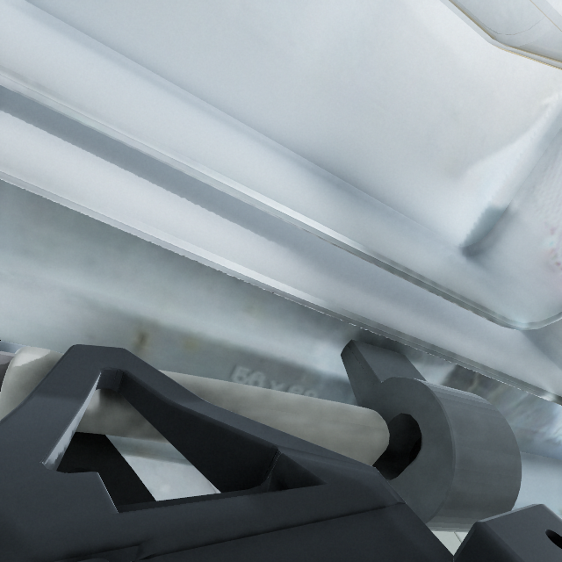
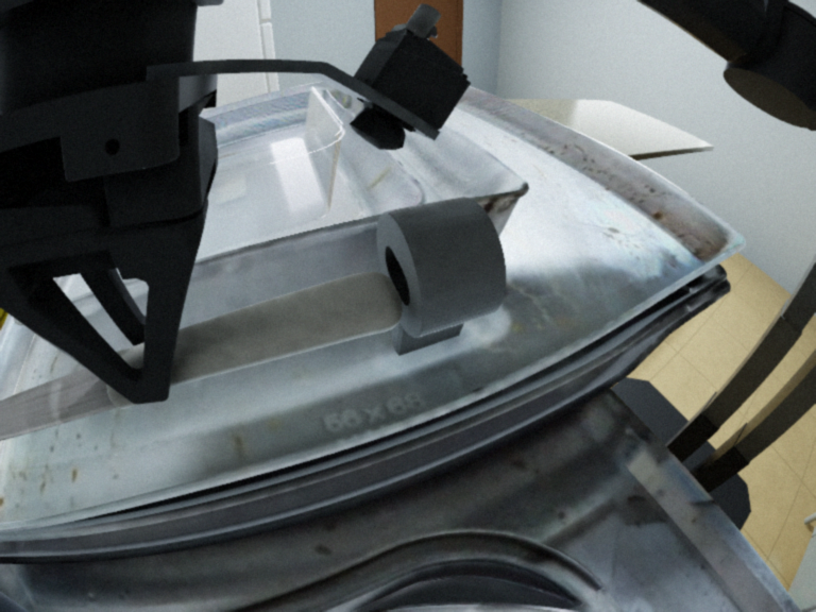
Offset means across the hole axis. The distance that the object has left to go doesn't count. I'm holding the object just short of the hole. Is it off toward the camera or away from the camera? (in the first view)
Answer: It's off away from the camera.
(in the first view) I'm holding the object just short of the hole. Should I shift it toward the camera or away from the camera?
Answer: I should shift it toward the camera.
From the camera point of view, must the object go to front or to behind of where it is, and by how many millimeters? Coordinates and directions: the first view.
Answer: To front, 7.3 mm
